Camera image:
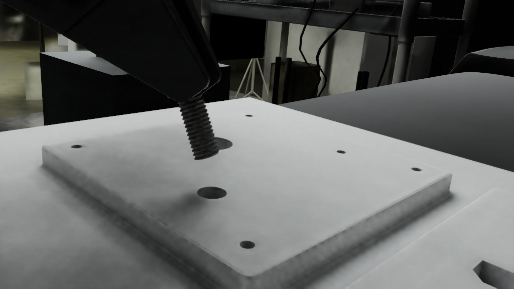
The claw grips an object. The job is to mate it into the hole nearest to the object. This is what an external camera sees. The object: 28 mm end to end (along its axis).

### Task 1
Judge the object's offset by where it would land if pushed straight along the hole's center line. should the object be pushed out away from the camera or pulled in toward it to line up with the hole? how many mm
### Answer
pulled in toward the camera, 5 mm
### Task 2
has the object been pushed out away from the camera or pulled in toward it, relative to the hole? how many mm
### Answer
pushed out away from the camera, 5 mm
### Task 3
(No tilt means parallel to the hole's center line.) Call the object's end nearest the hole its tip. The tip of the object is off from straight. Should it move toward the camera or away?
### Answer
away
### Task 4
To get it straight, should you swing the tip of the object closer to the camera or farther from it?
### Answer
farther
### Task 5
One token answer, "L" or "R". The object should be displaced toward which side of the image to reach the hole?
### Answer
R
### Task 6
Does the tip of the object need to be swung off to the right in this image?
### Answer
No.
